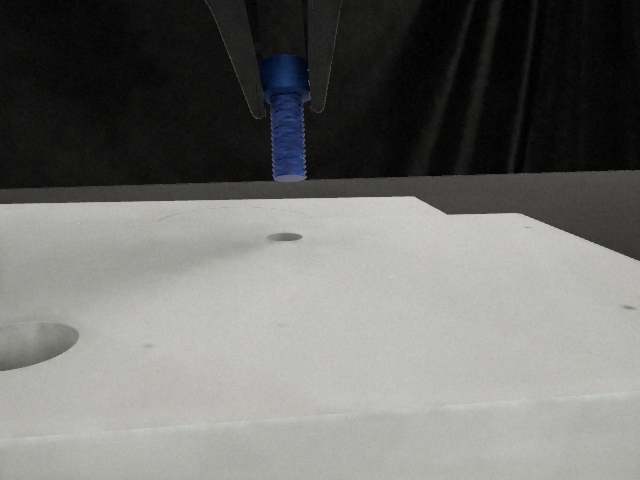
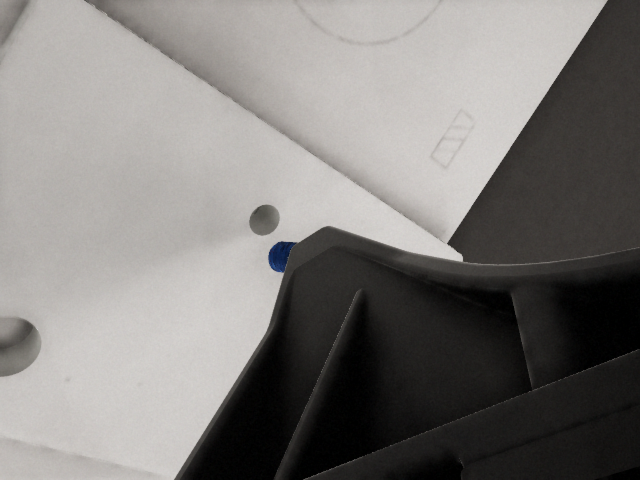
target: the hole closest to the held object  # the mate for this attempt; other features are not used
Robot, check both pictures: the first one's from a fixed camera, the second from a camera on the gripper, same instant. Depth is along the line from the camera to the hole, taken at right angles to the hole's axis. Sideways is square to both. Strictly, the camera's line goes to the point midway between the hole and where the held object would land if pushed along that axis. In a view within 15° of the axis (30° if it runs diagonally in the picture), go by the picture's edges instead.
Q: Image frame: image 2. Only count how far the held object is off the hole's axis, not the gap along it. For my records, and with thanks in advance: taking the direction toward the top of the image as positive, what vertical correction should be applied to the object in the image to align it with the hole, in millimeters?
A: +4.4 mm

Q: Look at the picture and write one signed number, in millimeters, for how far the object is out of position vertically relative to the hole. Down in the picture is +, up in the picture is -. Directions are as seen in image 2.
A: +4.4 mm

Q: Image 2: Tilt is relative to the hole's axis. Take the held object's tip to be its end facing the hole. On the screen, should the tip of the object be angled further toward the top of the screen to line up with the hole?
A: Yes

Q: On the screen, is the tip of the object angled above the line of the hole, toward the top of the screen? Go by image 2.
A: No

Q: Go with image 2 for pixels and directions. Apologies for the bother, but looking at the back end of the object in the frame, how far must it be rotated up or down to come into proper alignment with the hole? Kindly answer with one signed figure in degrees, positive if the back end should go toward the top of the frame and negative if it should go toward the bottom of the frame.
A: -21°
